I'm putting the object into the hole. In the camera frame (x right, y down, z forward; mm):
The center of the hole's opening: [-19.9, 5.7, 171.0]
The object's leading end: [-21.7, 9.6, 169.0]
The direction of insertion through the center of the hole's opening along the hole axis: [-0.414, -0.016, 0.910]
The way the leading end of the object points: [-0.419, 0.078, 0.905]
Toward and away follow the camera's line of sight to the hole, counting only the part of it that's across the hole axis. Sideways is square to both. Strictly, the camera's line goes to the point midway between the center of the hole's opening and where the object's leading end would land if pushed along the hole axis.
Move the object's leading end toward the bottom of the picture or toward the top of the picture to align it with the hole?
Up
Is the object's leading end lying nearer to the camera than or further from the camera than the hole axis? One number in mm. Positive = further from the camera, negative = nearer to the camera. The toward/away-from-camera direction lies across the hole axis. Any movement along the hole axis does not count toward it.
-1.6
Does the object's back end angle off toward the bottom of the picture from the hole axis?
No
